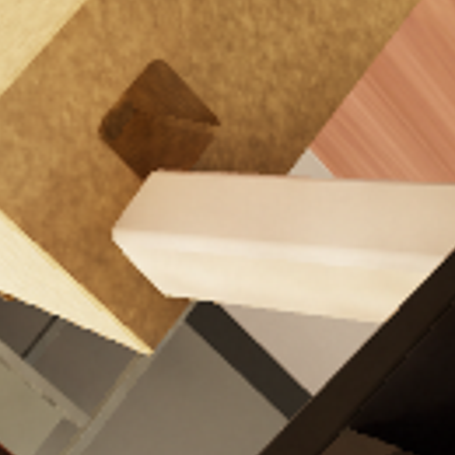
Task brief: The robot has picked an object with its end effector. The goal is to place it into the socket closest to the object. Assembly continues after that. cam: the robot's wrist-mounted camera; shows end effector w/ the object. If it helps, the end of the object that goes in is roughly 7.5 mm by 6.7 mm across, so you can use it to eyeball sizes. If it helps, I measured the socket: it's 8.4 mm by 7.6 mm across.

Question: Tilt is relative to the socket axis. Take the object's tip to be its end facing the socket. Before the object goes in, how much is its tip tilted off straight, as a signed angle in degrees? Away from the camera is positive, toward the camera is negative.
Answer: -7°
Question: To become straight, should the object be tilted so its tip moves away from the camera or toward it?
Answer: It should be tilted so its tip moves away from the camera.
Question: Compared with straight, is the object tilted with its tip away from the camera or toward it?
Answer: It's tilted with its tip toward the camera.
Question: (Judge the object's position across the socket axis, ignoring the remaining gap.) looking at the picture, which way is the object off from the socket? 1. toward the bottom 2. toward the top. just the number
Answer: 1
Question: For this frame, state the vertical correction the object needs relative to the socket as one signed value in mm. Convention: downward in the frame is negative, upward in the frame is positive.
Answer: +7.4 mm
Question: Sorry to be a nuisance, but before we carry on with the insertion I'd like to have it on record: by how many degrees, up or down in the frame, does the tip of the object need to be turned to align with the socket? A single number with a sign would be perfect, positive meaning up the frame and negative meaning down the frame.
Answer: +7°
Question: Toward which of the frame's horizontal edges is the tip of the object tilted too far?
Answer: Toward the bottom edge
